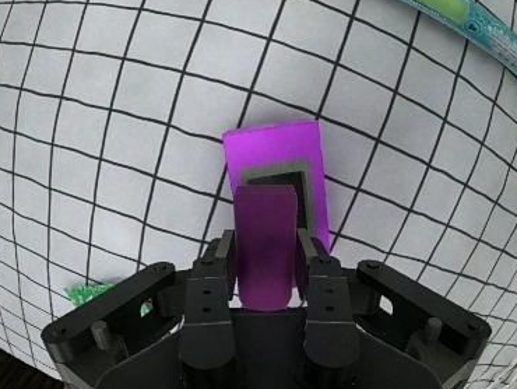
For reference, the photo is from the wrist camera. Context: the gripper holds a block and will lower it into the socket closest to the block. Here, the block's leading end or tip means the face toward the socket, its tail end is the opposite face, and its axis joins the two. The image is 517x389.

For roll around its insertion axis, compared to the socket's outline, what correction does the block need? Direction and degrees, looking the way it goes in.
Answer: Counterclockwise 8°
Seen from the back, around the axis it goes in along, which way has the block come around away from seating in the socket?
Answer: Clockwise
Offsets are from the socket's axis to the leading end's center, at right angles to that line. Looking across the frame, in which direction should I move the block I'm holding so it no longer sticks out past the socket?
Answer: To the right.
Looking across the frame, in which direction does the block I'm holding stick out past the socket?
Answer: To the left.
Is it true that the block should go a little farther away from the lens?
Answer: No
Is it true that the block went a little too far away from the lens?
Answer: Yes
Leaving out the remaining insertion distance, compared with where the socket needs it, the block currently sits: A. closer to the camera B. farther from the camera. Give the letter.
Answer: B
